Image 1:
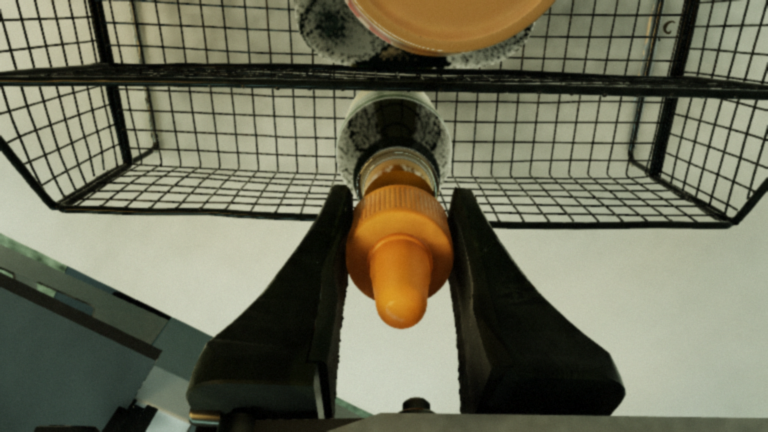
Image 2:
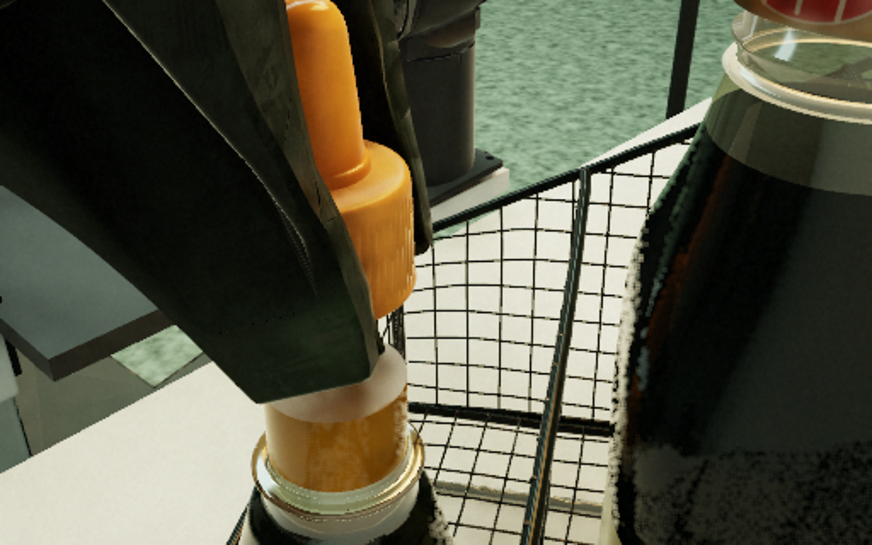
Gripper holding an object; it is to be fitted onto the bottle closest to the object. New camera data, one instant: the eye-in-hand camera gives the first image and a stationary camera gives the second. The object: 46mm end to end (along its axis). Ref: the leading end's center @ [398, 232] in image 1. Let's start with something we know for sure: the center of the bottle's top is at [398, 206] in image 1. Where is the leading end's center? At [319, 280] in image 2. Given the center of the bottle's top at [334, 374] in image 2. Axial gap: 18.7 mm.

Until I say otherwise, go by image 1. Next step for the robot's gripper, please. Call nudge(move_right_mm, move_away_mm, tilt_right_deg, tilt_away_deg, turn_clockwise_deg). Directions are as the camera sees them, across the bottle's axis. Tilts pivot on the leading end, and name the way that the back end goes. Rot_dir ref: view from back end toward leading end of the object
nudge(0.9, -1.5, 1, 0, 0)
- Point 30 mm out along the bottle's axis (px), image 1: [402, 243]
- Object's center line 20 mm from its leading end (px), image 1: [400, 262]
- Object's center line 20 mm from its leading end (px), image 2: [312, 169]
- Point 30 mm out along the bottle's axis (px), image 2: [323, 222]
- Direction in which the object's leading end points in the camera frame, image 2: [0.00, 0.85, 0.52]
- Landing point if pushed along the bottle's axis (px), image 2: [326, 371]
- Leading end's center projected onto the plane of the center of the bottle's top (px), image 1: [396, 210]
